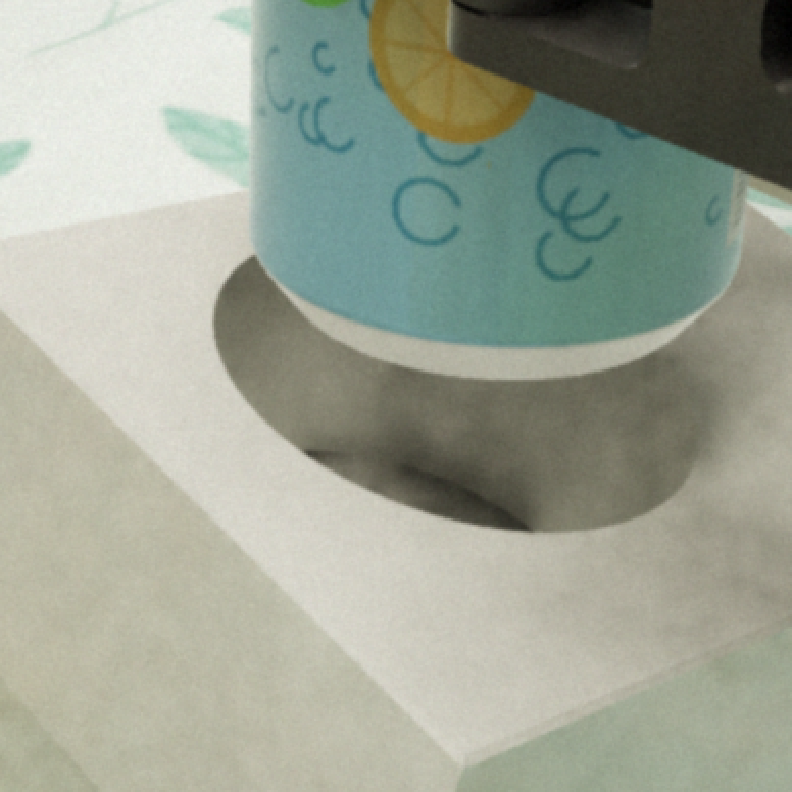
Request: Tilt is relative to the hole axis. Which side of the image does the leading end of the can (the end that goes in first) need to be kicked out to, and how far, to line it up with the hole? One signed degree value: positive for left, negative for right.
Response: 14°

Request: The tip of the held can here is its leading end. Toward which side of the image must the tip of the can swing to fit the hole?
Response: Left

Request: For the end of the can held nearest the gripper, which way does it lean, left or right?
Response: left

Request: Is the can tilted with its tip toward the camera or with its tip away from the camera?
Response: It's tilted 3° with its tip toward the camera.

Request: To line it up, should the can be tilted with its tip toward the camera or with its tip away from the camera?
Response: Tilt it 3° with its tip away from the camera.

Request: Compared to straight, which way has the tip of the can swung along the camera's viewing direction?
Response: Toward the camera

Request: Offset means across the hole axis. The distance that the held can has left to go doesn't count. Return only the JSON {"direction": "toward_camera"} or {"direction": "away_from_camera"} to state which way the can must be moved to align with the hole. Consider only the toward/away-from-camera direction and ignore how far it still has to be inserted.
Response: {"direction": "toward_camera"}
